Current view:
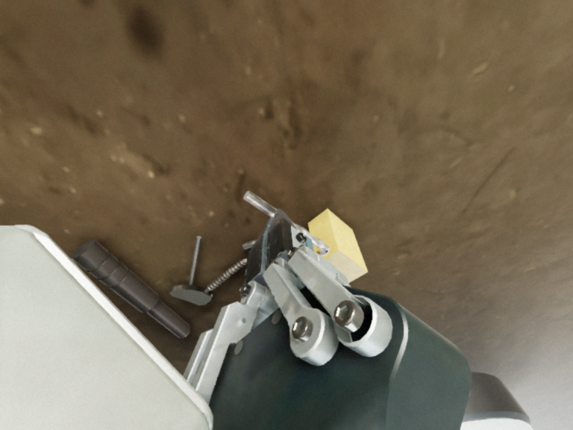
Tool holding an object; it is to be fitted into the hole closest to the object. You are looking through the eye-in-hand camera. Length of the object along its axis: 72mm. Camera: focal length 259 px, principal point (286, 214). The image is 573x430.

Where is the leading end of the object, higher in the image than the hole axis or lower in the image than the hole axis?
Higher

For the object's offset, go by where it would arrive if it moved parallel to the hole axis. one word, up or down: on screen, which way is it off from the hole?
up

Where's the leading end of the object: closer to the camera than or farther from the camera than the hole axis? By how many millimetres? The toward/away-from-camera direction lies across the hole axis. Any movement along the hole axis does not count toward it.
2.0 mm closer

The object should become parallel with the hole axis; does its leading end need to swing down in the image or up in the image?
Down

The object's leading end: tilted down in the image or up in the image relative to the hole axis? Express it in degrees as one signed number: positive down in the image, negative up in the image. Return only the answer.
-2

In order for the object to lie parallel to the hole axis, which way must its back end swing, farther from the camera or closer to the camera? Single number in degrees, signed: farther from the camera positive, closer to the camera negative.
-1
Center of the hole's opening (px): (324, 250)
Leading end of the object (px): (326, 248)
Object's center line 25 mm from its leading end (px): (301, 231)
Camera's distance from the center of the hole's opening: 19.4 cm
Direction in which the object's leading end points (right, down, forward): [0.73, 0.50, 0.47]
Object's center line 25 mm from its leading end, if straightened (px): (302, 231)
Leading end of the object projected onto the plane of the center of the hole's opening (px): (327, 249)
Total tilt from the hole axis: 2°
